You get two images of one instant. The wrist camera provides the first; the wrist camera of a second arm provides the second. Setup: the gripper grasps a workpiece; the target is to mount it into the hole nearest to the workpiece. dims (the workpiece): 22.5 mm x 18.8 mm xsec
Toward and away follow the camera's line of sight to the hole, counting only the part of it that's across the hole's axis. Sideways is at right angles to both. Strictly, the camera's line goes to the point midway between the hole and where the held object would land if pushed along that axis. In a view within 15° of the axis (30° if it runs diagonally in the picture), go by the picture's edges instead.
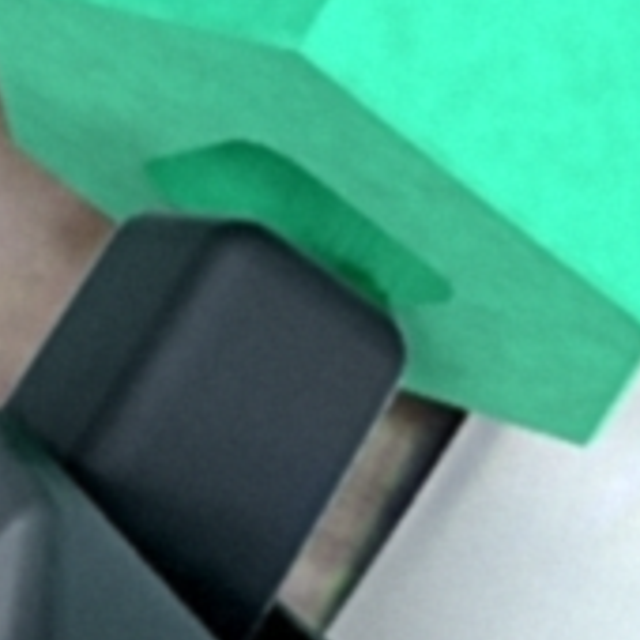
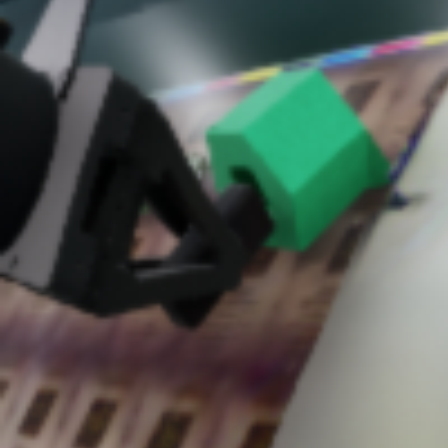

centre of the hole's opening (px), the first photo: (291, 231)
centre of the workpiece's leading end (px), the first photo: (278, 261)
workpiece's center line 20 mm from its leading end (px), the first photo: (139, 490)
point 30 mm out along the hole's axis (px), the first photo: (74, 583)
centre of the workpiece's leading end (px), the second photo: (255, 203)
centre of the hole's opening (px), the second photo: (251, 192)
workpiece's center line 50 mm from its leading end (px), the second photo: (180, 294)
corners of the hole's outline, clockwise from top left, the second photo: (226, 166), (250, 166), (277, 219), (252, 216)
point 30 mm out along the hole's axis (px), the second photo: (201, 240)
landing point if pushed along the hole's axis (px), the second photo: (257, 201)
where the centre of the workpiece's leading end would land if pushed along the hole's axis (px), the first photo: (287, 248)
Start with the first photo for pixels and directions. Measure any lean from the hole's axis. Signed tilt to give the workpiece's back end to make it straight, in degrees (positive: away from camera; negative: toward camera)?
-5°
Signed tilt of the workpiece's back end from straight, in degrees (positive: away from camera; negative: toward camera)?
+5°
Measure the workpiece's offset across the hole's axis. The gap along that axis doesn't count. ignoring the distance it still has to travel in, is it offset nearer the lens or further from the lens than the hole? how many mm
further from the lens, 4.2 mm
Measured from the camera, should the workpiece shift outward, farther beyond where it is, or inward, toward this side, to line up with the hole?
Inward
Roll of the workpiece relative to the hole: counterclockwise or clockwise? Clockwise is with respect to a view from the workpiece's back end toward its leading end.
clockwise
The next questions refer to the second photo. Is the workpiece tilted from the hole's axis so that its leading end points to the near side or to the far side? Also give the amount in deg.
0°
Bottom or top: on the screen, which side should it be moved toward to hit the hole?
top
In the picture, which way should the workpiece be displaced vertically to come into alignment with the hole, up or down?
Up
